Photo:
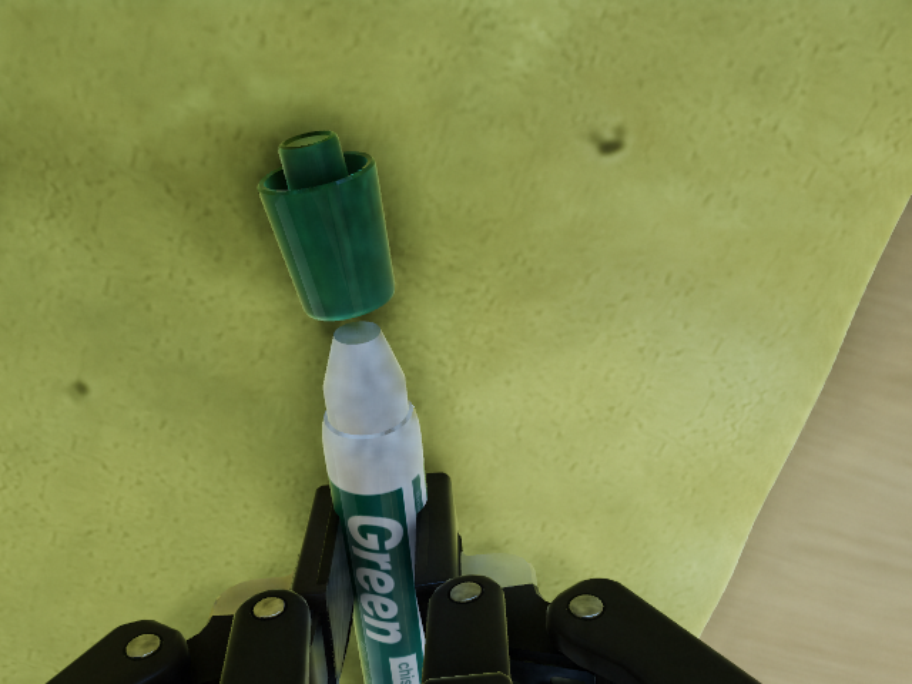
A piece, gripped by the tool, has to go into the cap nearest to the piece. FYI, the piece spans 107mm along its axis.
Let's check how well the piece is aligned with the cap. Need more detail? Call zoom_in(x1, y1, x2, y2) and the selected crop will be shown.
zoom_in(220, 230, 540, 550)
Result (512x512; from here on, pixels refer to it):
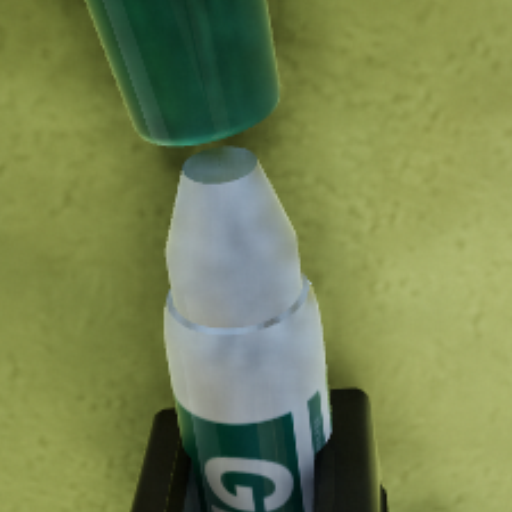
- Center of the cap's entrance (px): (208, 111)
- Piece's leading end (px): (219, 164)
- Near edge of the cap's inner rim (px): (216, 139)
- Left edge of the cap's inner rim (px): (141, 129)
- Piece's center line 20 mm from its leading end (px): (241, 318)
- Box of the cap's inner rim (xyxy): [141, 82, 275, 144]
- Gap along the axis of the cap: 5 mm
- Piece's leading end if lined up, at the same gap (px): (219, 151)
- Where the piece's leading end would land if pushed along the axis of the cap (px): (209, 125)

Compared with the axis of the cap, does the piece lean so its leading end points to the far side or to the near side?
Near side

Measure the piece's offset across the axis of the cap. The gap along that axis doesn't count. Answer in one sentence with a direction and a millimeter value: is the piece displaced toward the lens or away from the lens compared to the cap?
It is displaced 3 mm toward the lens.

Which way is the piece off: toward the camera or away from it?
Toward the camera, 3 mm.

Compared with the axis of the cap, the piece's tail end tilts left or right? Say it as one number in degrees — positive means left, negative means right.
6.2
